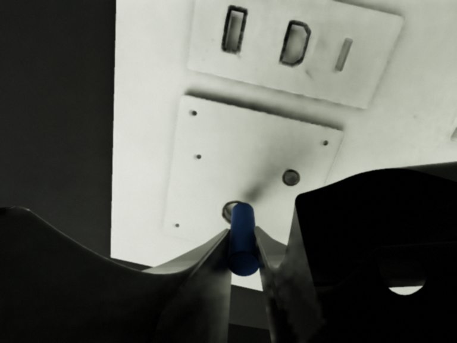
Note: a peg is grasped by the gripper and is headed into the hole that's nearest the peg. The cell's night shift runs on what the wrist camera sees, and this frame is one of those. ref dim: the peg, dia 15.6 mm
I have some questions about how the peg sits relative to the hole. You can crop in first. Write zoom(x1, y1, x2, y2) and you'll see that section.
zoom(170, 160, 310, 300)
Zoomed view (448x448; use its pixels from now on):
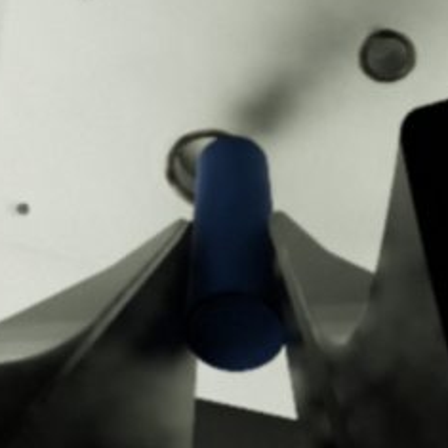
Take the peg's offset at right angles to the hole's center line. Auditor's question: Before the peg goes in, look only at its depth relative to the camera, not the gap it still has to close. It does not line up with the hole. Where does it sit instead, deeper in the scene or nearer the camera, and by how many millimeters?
Nearer the camera, 8.0 mm
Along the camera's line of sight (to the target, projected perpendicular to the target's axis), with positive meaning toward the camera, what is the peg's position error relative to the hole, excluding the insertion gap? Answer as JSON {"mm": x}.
{"mm": 8.0}
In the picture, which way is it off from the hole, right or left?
right
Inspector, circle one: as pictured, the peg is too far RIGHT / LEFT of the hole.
Right
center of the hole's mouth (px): (210, 169)
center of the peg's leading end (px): (232, 165)
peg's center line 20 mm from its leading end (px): (233, 219)
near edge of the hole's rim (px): (211, 137)
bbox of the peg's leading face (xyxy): [197, 134, 268, 196]
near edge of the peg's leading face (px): (234, 134)
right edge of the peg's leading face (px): (268, 167)
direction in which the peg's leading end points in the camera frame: [0.06, -0.34, 0.94]
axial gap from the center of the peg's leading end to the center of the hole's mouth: 11.5 mm
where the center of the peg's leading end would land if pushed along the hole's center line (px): (232, 141)
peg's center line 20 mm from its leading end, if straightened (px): (232, 219)
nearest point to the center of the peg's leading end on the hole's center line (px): (208, 195)
